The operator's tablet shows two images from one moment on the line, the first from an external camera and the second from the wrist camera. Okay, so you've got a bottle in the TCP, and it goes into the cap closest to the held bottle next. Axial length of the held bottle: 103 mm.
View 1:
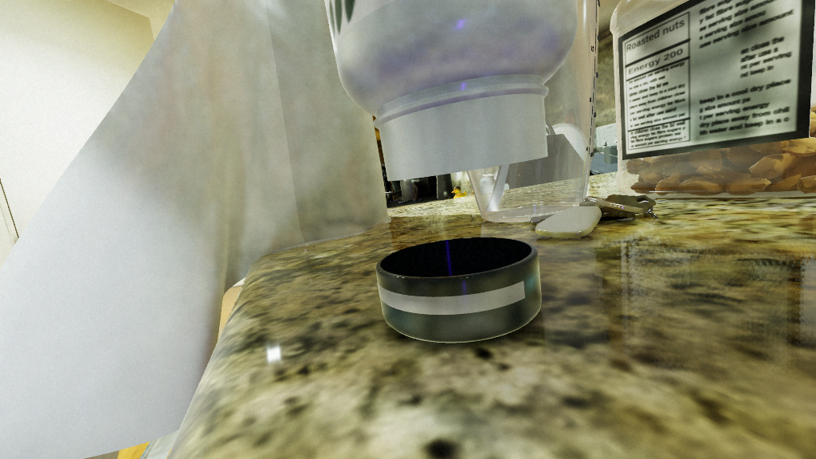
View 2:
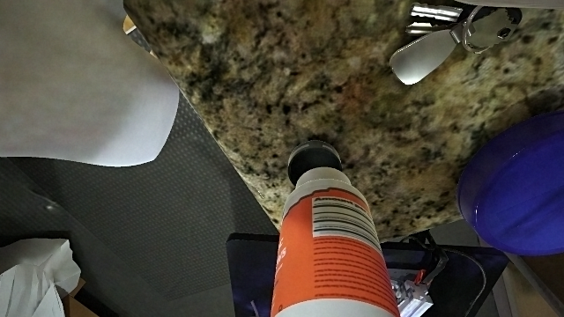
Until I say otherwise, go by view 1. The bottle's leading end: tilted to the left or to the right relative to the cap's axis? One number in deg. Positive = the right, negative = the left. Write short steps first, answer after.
Leading end at x=463, y=168
30 mm back along its center line: x=447, y=31
If it were straight, that would be at x=449, y=34
The difference has a component of 1.9 px to the left
At about 4.59 px/mm, that's 1.9 / 4.59 = 0.4 mm
Its rear end leans asin(0.4 / 30) = 1° that way, so its leading end points to the right
Answer: +1
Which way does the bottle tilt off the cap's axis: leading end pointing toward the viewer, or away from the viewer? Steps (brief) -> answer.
If it were straight, the bottle would be seen about 91° from end-on
It's seen about 88° from end-on
Its rear end leans 91 - 88 = 3° toward the viewer, so its leading end points away from the viewer
Answer: Away
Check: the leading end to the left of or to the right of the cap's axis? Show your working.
Leading end at x=463, y=168, cap at x=453, y=253
Gap along the axis ≈ 20.6 mm
Pushed straight in, it lands at x=472, y=252
Its miss has a component of 19.7 px to the right
Scale that way ≈ 4.04 px/mm
Offset = 19.7 / 4.04 = 4.9 mm
Answer: Right
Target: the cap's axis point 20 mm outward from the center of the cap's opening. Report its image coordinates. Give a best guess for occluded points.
x=443, y=174
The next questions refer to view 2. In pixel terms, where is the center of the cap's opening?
x=314, y=172
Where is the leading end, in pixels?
x=323, y=190
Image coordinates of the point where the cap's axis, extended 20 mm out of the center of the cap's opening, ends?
x=316, y=187
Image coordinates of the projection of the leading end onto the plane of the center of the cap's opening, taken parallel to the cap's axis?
x=321, y=173
